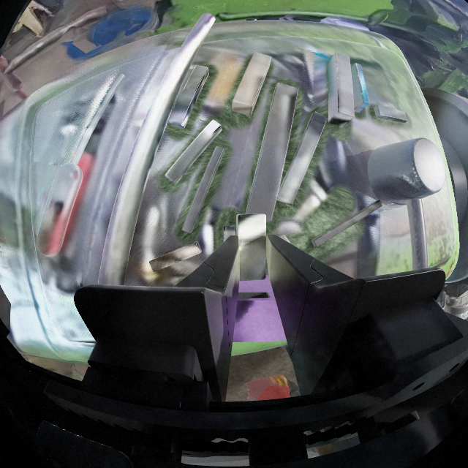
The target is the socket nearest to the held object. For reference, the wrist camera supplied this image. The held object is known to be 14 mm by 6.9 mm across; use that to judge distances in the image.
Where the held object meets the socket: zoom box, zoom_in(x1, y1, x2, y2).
zoom_in(160, 190, 310, 340)
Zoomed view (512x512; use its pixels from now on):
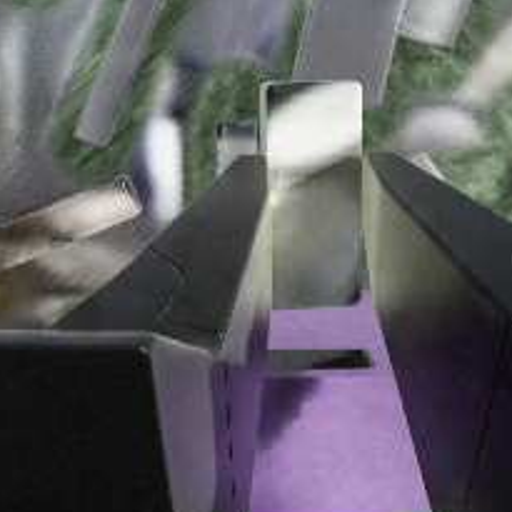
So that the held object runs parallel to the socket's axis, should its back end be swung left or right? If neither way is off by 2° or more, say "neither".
neither
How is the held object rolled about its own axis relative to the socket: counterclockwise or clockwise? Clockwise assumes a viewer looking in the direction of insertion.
Counterclockwise
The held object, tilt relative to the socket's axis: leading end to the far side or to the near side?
Far side
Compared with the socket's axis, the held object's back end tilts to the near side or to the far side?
Near side
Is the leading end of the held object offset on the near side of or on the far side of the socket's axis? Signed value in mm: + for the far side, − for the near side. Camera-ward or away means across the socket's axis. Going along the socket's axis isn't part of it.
-1.5
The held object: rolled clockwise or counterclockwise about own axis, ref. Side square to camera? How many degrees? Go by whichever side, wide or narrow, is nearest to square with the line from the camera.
Counterclockwise, 12°
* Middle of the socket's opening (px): (311, 359)
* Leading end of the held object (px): (312, 303)
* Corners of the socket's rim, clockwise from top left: (254, 350), (361, 349), (371, 367), (256, 369)
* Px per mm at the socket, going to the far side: 1.9
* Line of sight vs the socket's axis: 73°
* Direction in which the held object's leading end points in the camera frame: [0.02, 0.99, 0.11]
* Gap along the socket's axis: 9.2 mm
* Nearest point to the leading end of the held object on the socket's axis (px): (312, 301)
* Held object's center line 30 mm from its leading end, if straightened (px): (315, 103)
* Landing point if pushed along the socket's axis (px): (310, 361)
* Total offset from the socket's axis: 1.5 mm
